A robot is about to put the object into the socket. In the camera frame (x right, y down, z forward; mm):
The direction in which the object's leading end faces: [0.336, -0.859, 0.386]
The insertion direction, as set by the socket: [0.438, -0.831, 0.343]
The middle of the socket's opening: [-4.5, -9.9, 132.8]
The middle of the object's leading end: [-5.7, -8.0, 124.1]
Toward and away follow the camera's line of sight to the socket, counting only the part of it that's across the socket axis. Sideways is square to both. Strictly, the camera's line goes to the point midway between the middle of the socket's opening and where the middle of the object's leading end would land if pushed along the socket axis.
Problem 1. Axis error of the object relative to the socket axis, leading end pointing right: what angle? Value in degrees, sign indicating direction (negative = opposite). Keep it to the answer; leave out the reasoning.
-6

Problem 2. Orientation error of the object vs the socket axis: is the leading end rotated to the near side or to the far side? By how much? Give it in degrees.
far side, 3 deg

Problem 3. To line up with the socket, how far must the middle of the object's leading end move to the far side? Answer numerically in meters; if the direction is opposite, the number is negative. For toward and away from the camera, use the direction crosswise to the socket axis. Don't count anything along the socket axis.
0.0074
